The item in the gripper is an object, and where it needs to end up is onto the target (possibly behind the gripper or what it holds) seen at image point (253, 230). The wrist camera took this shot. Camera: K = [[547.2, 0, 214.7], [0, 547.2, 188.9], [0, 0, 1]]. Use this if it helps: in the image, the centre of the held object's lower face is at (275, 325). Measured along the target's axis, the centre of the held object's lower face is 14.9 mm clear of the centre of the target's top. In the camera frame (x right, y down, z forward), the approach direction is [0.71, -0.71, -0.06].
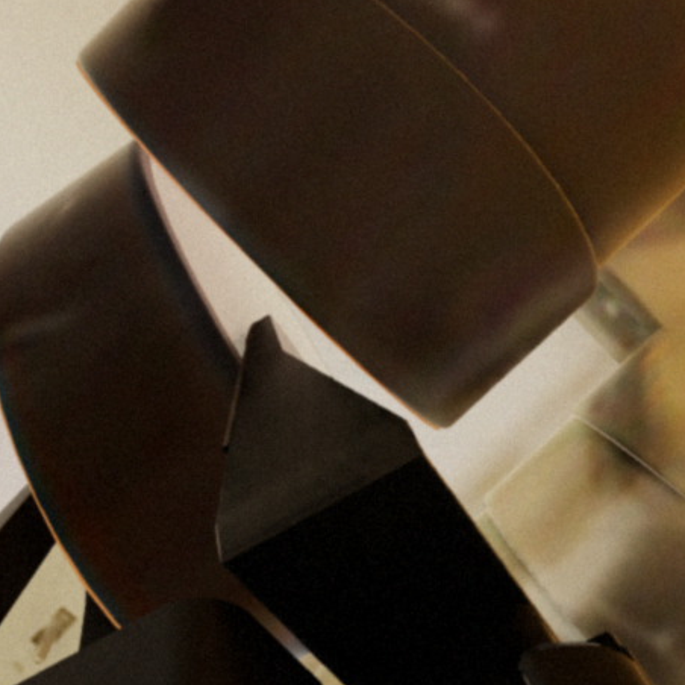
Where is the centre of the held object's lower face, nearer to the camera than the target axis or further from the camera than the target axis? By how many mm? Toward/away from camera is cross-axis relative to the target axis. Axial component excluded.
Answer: Unclear from this view: probably between 1 mm nearer and 18 mm further. A closer look or another angle would help.

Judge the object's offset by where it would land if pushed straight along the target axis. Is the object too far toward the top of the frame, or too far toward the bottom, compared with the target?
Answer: Too far toward the bottom

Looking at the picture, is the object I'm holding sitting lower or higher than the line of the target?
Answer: lower

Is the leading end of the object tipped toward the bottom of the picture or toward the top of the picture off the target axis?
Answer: Down

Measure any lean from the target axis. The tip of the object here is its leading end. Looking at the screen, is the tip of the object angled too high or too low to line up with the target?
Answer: Too low

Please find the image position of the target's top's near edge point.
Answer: (213, 227)

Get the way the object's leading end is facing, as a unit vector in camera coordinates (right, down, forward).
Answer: [0.82, -0.56, -0.10]

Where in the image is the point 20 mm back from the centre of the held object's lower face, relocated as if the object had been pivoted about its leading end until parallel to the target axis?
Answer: (226, 373)

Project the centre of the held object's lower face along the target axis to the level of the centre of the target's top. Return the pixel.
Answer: (313, 289)
